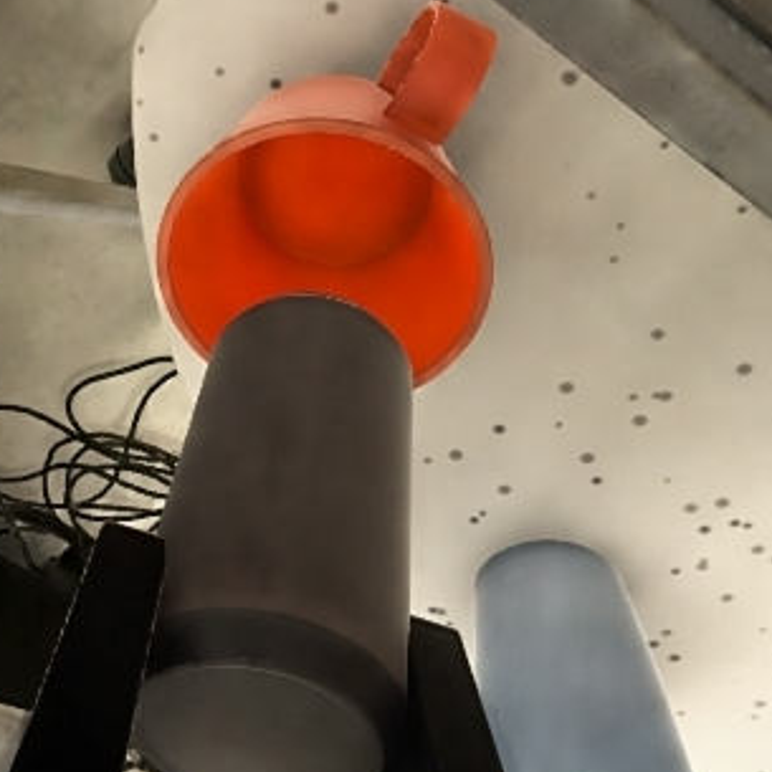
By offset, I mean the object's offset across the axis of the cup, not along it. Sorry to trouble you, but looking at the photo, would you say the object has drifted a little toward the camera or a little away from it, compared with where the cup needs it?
toward

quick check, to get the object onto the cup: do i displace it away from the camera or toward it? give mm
away from the camera, 6 mm

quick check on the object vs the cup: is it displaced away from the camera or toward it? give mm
toward the camera, 6 mm

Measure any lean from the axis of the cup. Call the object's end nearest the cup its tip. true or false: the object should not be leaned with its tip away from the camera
false
